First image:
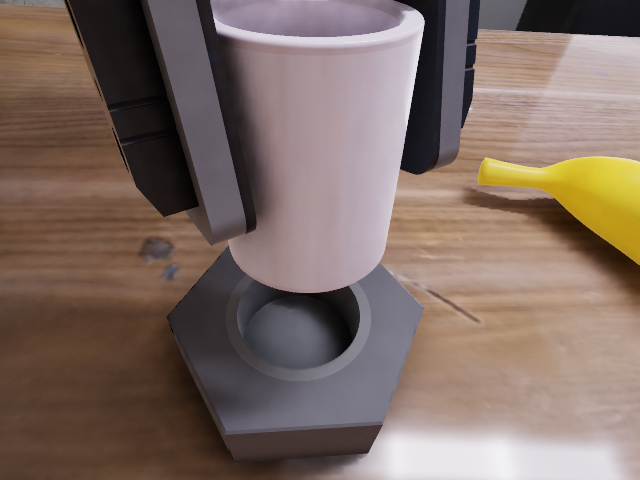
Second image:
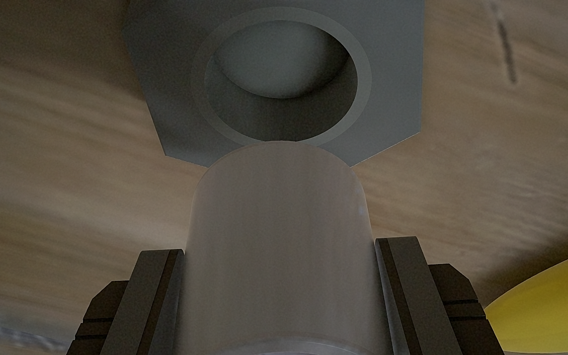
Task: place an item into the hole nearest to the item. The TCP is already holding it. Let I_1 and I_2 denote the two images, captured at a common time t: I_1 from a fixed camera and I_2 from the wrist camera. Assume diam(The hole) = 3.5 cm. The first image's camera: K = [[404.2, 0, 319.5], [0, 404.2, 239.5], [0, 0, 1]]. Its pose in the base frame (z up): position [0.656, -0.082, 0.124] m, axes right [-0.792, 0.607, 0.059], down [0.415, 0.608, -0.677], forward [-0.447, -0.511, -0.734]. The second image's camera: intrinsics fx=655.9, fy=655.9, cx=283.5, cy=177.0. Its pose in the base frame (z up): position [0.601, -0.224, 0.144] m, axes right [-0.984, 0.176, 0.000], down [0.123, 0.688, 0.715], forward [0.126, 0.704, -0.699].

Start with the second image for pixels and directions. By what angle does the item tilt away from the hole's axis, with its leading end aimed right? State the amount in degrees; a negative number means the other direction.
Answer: -1

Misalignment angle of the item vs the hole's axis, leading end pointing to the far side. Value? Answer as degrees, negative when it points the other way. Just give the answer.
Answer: 7

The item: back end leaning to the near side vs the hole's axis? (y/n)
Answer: yes

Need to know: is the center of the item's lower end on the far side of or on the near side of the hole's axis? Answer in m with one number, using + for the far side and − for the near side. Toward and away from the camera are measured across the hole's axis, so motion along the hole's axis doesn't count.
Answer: 0.0032

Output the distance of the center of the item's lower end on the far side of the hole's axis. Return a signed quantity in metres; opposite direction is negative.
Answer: 0.0032
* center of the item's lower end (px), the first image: [307, 235]
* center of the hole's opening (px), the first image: [299, 311]
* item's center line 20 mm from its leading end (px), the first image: [308, 154]
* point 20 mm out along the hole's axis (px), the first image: [301, 267]
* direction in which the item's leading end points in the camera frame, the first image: [-0.02, 0.76, 0.65]
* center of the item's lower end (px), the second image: [279, 209]
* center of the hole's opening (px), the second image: [281, 86]
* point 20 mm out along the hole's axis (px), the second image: [280, 146]
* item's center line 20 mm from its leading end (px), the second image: [280, 287]
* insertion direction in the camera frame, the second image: [0.00, -0.72, 0.70]
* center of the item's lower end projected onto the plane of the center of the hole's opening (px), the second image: [279, 97]
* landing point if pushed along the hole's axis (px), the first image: [303, 320]
